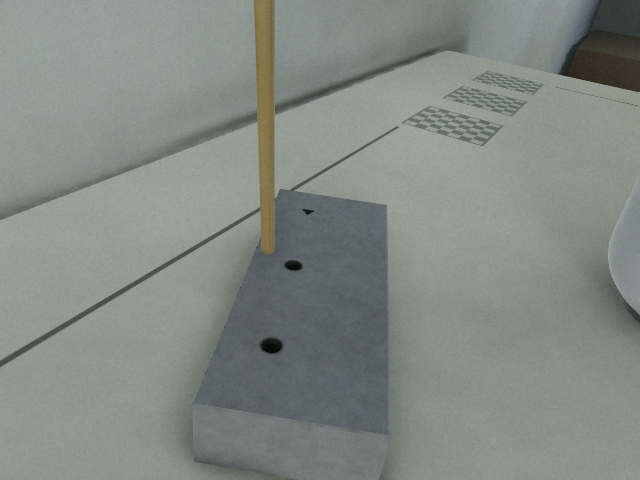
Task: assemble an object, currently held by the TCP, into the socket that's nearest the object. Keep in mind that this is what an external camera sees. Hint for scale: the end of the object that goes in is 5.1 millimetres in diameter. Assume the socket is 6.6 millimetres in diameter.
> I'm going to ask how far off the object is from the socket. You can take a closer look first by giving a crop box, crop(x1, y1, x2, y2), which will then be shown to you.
crop(210, 180, 330, 300)
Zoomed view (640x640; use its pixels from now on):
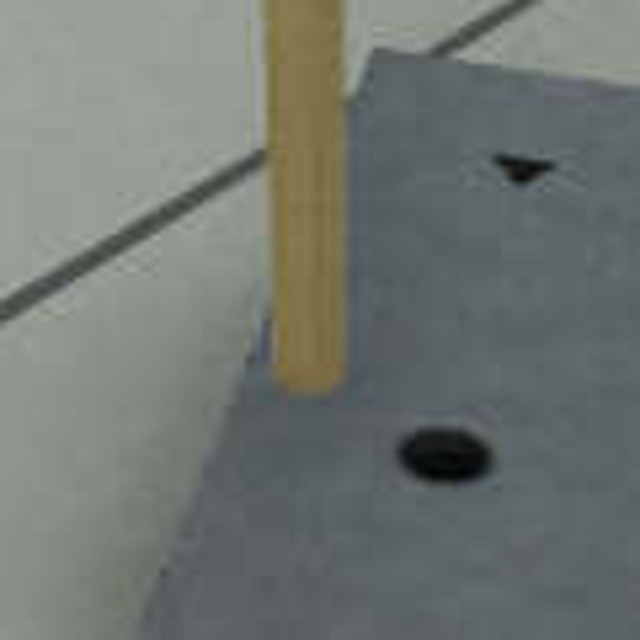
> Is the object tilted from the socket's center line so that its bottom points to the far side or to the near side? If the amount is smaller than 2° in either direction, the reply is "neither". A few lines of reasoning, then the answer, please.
If it were straight, the object would be seen about 57° from end-on
It's seen about 49° from end-on
Its tail end leans 57 - 49 = 8° to the near side, so its bottom points to the far side
Answer: far side
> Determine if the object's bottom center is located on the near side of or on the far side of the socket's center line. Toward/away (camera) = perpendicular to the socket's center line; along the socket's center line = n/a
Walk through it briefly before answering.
Bottom at [309, 376], socket at [444, 456]
Gap along the axis ≈ 10.4 mm
Pushed straight in, it lands at [301, 497]
Its miss has a component of 53.4 px to the near side
Scale that way ≈ 7.98 px/mm
Offset = 53.4 / 7.98 = 6.7 mm
Answer: near side
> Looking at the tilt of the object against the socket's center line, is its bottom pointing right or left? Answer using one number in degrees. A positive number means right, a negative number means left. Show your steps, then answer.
Bottom at [309, 376]
20 mm back along its center line: [306, 143]
If it were straight, that would be at [327, 122]
The difference has a component of 18.5 px left
At about 15.43 px/mm, that's 18.5 / 15.43 = 1.2 mm
Its tail end leans asin(1.2 / 20) = 3° that way, so its bottom points right
Answer: 3
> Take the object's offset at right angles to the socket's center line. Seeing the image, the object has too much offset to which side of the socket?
The left
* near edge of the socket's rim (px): [443, 482]
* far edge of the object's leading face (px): [312, 353]
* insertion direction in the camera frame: [-0.11, 0.84, 0.52]
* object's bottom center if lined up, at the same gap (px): [457, 338]
